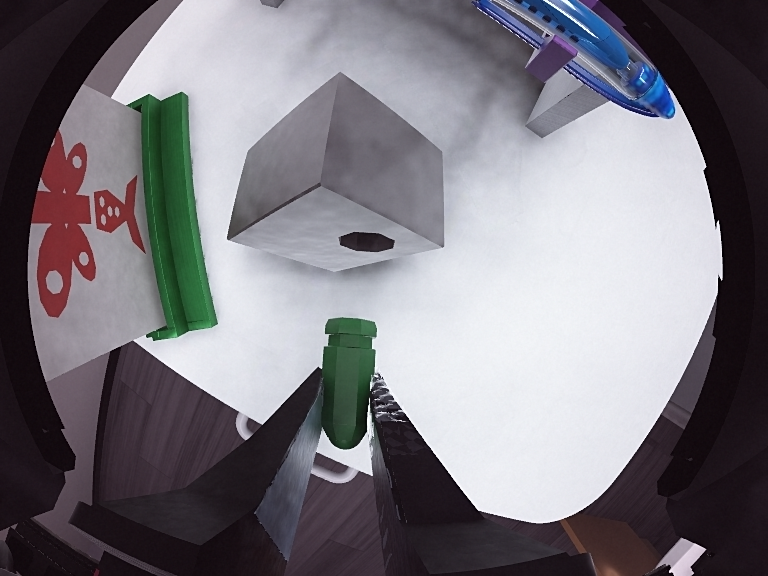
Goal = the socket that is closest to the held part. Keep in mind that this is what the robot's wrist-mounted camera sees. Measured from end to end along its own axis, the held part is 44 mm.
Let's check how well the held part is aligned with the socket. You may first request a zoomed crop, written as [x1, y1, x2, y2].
[220, 190, 580, 550]
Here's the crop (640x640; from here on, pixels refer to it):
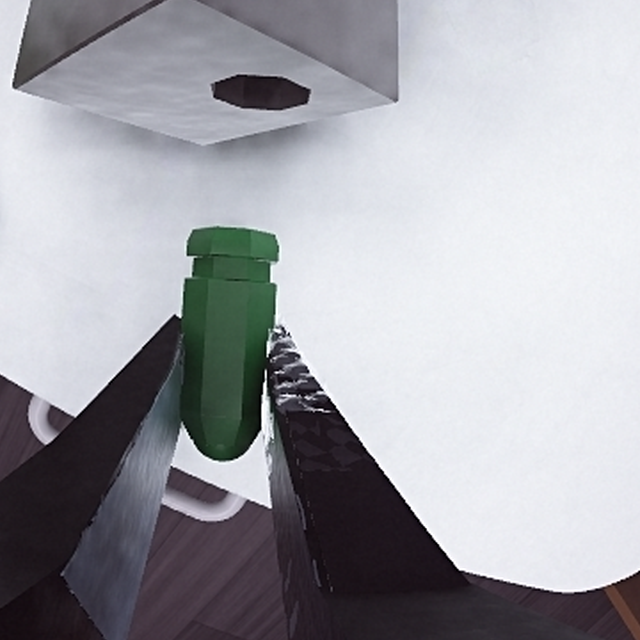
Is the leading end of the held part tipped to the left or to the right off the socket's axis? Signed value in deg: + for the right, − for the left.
+0.3
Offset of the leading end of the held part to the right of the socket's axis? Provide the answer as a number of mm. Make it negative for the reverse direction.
-3.0
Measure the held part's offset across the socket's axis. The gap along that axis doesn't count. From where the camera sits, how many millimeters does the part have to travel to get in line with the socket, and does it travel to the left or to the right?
3.0 mm, to the right
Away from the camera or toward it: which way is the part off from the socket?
away
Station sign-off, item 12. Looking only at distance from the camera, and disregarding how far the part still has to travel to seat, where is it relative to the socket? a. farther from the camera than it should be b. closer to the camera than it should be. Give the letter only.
a
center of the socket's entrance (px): [260, 93]
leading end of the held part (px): [234, 232]
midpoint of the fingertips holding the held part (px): [227, 346]
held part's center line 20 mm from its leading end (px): [227, 338]
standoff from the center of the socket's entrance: 25.0 mm
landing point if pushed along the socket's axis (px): [243, 108]
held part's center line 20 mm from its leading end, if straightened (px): [228, 338]
